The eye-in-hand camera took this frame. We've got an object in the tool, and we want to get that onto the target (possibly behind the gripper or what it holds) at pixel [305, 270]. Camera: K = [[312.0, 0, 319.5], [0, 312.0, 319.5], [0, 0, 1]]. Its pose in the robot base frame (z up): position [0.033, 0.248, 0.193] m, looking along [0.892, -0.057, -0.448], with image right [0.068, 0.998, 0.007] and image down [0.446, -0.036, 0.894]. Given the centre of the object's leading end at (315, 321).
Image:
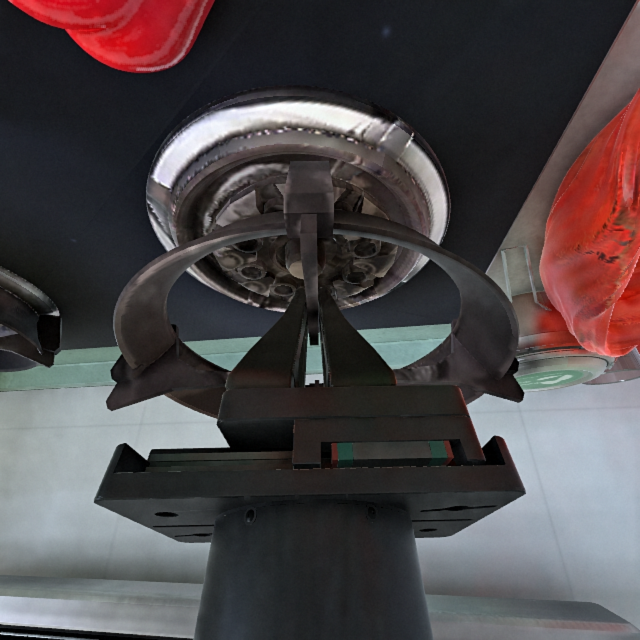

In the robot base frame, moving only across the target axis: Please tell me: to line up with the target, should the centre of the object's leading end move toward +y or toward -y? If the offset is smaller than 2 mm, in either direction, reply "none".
-y
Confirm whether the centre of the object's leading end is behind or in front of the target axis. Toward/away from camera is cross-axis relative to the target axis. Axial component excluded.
Behind
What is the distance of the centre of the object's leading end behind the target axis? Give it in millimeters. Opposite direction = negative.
+2.5
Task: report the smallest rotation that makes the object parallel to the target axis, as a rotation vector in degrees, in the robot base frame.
[1, 8, 0]
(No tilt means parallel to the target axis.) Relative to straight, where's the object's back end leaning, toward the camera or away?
It's leaning toward the camera.
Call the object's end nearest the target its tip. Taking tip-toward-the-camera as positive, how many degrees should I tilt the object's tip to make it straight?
8 degrees
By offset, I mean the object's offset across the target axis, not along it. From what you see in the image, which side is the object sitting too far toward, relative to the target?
The right
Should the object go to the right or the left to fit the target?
It should go to the left.
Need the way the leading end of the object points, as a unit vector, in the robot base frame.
[0.14, -0.02, -0.99]
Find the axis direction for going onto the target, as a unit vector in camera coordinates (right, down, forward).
[-0.01, -0.89, 0.45]
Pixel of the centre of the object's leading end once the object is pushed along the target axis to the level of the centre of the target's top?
(315, 272)
